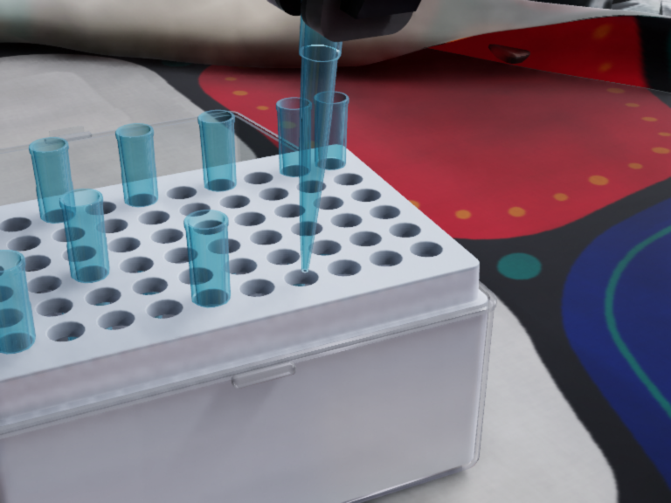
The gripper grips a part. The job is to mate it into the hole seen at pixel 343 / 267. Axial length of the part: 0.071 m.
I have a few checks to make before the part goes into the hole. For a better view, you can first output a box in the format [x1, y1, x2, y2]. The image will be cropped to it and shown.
[210, 150, 410, 350]
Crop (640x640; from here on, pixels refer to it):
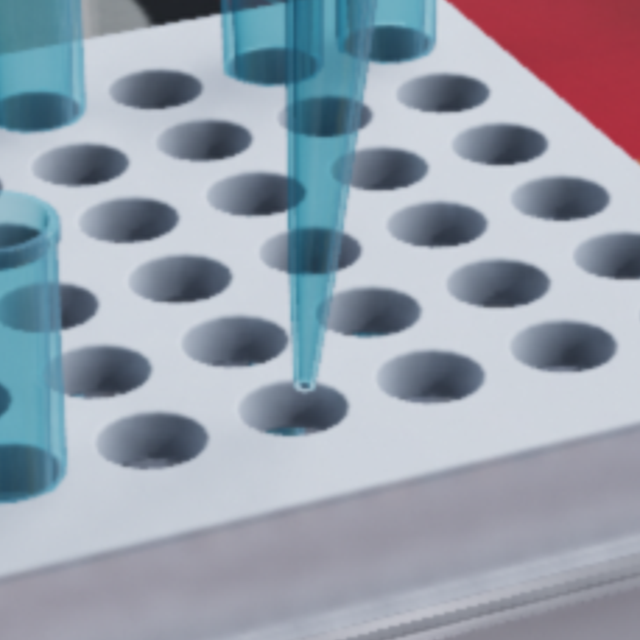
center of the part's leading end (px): (304, 385)
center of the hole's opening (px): (429, 375)
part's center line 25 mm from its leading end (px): (326, 71)
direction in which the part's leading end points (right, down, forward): [-0.07, 0.83, 0.55]
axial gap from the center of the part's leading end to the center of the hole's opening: 1.6 mm
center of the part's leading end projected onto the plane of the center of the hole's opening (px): (305, 405)
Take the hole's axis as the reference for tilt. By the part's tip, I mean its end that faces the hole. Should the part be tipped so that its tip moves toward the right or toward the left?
Its tip should move toward the right.
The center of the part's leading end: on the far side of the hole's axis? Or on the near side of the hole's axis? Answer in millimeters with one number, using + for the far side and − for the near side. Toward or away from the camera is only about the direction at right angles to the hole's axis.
-4.1
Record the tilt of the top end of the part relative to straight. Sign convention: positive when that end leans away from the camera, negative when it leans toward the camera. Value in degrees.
-5°
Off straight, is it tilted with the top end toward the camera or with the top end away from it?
Top toward
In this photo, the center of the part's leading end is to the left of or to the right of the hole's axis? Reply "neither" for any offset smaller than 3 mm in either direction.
left
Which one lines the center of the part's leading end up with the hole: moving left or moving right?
right
